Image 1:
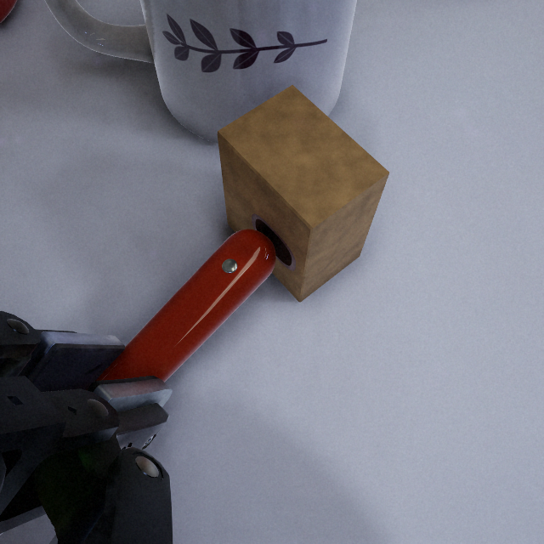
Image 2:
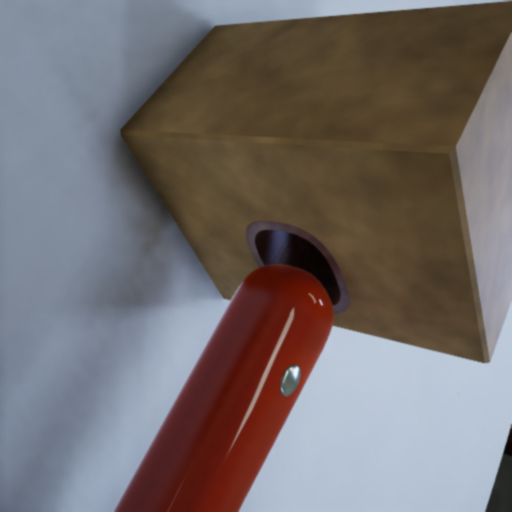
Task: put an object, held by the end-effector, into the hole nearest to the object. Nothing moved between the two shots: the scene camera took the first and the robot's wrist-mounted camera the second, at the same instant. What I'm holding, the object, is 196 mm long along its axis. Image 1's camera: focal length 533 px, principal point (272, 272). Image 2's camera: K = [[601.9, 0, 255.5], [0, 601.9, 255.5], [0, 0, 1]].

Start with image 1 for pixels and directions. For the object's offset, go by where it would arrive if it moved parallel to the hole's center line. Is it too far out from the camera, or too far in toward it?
Too far in toward the camera, 2.1 mm.
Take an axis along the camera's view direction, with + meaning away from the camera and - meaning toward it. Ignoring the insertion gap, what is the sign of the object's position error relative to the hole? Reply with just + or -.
-
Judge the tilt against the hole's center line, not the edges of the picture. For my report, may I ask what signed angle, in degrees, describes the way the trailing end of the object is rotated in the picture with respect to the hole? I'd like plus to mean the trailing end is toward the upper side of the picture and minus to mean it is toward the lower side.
-10°
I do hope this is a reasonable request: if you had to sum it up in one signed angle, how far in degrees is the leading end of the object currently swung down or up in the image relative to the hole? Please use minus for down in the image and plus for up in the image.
+10°
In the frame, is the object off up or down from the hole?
up
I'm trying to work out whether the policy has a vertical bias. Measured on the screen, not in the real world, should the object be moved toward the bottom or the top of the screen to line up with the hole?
Bottom
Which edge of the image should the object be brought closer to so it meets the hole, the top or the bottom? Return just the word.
bottom
